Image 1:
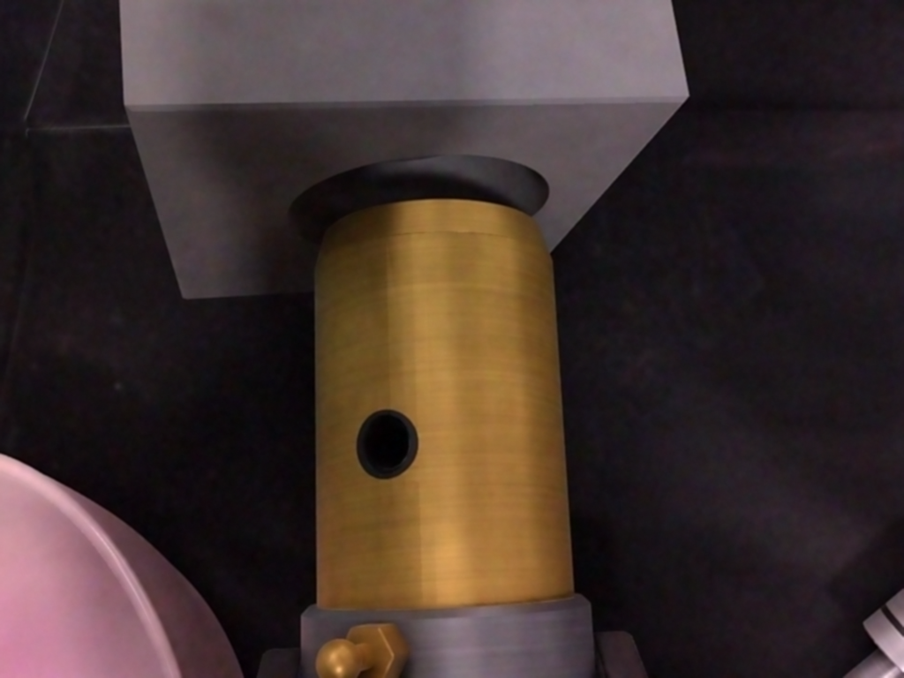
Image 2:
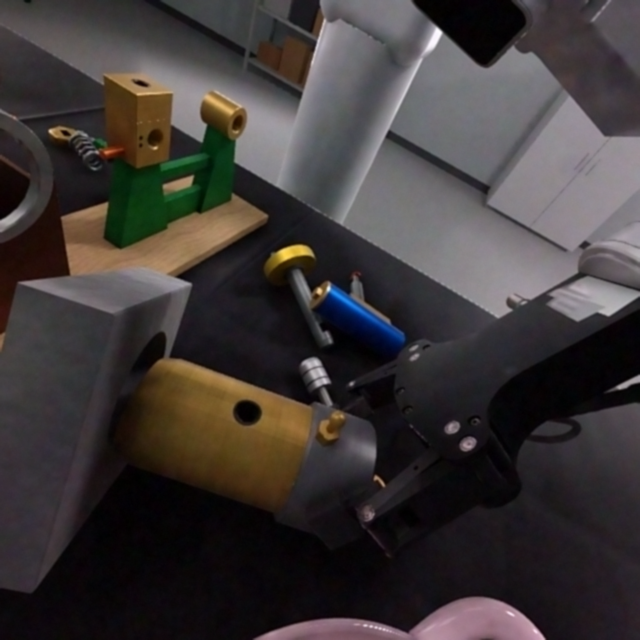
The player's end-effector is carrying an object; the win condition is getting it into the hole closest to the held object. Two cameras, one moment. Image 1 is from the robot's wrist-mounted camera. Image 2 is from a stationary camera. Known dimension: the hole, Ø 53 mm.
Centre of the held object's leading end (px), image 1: (432, 237)
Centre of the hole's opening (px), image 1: (419, 210)
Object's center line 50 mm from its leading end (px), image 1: (441, 473)
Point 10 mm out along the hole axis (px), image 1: (424, 257)
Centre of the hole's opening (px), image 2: (140, 387)
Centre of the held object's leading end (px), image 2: (143, 404)
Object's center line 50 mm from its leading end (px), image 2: (245, 440)
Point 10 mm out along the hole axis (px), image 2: (162, 393)
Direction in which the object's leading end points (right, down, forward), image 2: [-0.93, -0.36, -0.09]
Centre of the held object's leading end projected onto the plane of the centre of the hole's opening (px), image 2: (138, 402)
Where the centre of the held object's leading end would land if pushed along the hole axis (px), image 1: (431, 226)
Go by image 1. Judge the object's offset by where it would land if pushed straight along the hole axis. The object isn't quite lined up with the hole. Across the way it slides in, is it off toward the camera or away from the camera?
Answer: away
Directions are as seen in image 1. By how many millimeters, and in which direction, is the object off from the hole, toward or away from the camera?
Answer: 10.5 mm away from the camera
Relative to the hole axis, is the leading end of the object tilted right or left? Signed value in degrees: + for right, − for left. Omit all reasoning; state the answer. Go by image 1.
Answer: 4.5
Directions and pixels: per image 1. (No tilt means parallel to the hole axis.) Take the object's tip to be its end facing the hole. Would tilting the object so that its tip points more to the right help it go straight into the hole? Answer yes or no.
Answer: no
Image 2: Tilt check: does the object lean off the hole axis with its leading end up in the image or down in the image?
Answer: Up
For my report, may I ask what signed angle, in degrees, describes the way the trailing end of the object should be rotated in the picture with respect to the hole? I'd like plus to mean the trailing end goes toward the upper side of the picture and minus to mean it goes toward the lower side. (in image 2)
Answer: +3.0°
